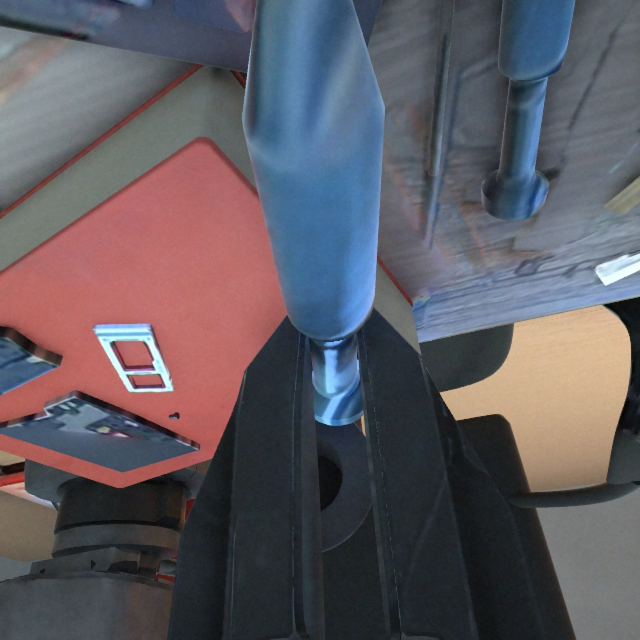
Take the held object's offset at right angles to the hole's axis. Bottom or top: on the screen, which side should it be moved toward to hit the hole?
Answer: bottom
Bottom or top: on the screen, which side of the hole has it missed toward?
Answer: top
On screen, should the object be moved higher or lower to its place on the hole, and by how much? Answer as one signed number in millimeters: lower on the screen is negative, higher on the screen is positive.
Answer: -17.7 mm
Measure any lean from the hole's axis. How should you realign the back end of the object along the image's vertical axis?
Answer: Tilt it down
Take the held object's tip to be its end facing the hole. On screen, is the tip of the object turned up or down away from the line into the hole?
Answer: down
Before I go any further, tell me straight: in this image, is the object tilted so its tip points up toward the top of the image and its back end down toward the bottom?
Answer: No
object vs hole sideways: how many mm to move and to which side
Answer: 8.5 mm, left
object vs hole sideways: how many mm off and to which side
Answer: 8.5 mm, right
